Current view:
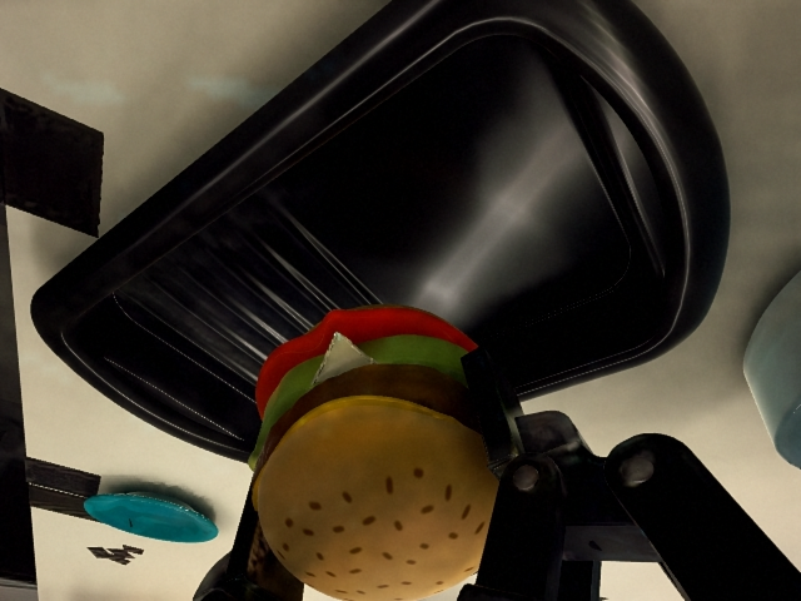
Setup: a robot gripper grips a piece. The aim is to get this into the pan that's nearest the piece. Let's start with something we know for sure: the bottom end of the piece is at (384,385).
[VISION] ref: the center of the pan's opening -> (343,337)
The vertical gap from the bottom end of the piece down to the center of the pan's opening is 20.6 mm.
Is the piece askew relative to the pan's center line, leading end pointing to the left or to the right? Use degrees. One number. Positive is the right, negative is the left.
-5

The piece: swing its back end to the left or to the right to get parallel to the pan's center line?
Left

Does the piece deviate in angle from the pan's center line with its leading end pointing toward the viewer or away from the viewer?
Away

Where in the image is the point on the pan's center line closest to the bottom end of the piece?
(334,381)

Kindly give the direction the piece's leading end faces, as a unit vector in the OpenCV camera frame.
[-0.05, -0.54, 0.84]

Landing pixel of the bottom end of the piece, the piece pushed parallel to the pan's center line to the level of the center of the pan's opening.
(389,341)

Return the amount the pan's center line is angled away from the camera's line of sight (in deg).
49

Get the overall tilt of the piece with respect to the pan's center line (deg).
12

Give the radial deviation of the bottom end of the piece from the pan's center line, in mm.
17
